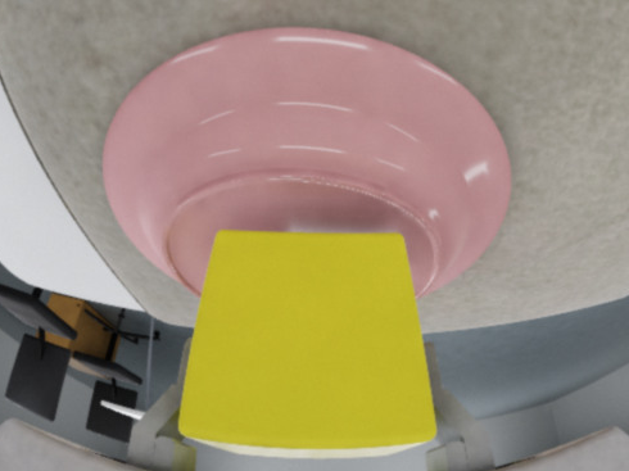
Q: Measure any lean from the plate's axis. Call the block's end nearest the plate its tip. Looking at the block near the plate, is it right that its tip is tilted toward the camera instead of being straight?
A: No
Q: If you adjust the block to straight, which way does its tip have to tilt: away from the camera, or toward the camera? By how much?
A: Toward the camera, 2.1 degrees
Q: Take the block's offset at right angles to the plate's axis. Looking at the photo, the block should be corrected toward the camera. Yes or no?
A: No
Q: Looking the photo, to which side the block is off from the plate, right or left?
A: Right
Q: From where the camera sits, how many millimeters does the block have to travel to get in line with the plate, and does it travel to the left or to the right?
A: 4.5 mm, to the left
